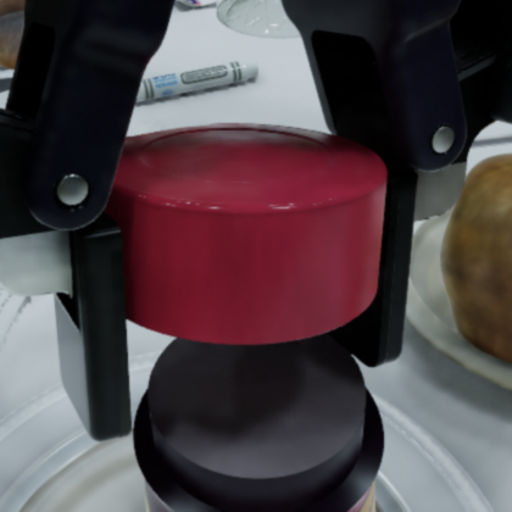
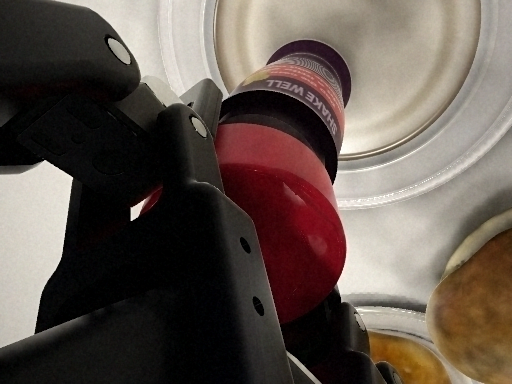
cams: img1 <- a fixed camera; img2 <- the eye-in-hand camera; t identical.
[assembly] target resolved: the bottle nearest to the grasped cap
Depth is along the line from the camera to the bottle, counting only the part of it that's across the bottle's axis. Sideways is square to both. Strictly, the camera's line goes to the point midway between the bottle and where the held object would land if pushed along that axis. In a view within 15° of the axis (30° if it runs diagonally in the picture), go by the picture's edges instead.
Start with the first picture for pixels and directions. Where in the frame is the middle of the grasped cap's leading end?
(233, 272)

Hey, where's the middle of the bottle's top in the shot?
(254, 384)

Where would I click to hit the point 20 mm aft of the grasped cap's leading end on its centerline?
(235, 165)

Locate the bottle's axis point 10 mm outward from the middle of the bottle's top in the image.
(253, 348)

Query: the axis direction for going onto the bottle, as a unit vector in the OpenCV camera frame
[0.08, 0.82, 0.57]

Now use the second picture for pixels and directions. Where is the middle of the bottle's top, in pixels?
(257, 175)

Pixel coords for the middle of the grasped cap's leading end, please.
(242, 207)

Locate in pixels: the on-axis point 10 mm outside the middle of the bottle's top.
(249, 190)

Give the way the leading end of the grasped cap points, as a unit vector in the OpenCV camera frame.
[0.01, -0.52, 0.85]

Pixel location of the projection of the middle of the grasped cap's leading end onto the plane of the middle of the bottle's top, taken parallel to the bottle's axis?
(264, 166)

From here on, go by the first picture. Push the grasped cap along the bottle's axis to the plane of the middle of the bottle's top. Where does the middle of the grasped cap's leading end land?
(238, 373)

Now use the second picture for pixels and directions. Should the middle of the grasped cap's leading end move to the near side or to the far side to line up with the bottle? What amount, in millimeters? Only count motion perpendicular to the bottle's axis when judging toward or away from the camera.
far side, 4 mm

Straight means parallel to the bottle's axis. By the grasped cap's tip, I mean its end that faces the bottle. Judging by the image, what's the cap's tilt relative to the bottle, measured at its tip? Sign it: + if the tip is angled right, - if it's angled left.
-13°

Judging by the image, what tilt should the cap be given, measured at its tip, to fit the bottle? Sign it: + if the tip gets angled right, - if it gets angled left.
13°

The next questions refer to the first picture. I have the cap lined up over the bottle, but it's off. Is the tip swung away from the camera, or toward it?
Toward the camera.

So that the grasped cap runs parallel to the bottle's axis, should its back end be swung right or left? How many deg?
left, 4 deg

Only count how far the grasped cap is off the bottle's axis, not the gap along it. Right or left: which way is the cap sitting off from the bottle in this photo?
left
